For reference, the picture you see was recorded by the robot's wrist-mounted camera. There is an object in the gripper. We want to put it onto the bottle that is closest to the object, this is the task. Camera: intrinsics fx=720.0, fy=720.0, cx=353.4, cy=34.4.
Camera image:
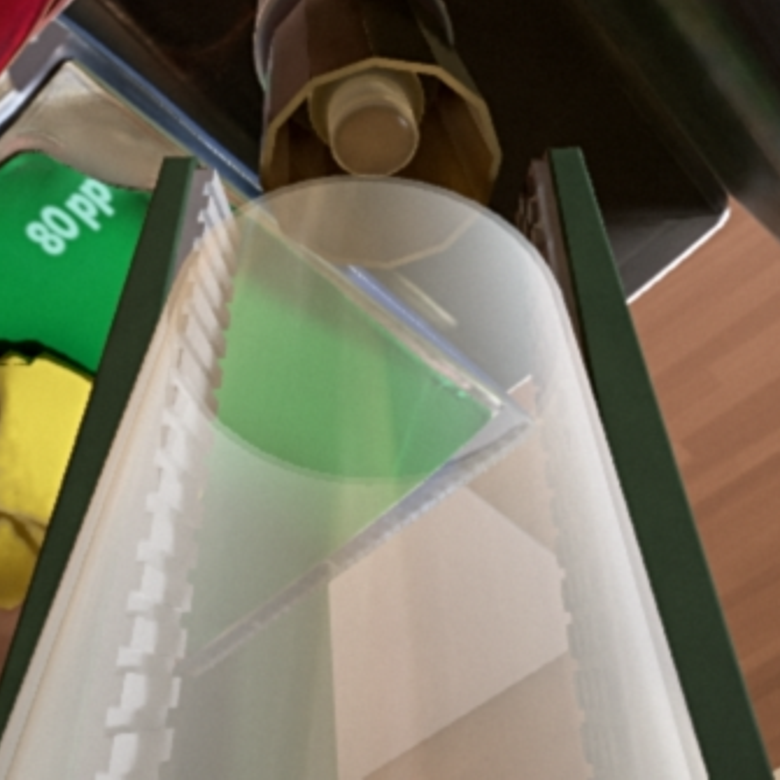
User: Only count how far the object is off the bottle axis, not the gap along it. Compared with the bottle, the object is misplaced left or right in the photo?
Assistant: Left

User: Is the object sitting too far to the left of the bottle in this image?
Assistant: Yes

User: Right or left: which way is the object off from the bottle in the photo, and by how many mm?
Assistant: Left, 6.6 mm

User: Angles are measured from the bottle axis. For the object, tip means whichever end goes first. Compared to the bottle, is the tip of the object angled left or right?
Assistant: Right.

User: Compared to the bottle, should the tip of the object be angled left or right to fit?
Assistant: Left.

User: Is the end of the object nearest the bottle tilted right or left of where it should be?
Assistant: right
